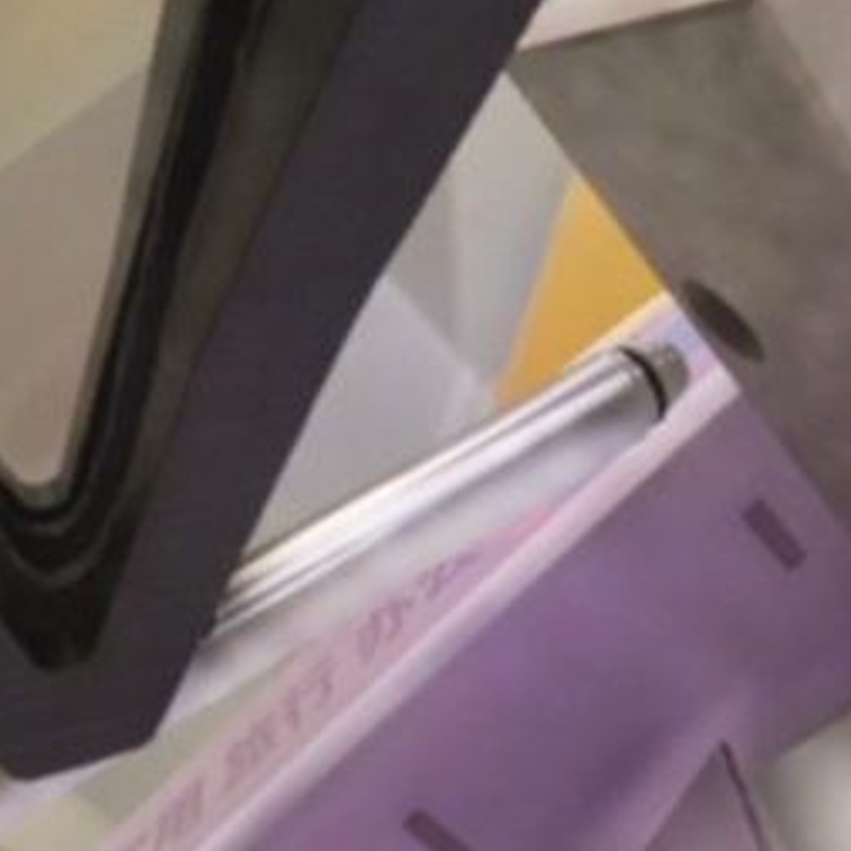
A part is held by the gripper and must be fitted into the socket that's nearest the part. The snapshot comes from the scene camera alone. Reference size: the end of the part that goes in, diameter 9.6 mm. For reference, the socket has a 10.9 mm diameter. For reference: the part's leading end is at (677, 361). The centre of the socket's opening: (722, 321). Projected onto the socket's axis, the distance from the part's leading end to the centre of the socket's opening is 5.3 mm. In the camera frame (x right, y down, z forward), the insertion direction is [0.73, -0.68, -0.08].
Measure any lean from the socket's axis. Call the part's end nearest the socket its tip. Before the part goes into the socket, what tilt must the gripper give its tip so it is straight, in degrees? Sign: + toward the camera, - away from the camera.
+18°
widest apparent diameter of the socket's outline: 116 px
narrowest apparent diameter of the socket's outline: 32 px
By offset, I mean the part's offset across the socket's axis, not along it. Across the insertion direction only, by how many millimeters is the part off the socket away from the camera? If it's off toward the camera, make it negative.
+2.1 mm
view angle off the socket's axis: 75 degrees
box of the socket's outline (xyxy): [681, 279, 765, 363]
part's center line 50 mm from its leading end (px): (228, 628)
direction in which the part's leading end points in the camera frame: [0.85, -0.49, 0.21]
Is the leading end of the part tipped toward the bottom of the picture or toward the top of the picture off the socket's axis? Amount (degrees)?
down, 10 degrees
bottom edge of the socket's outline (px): (763, 363)
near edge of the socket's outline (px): (735, 309)
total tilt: 21 degrees
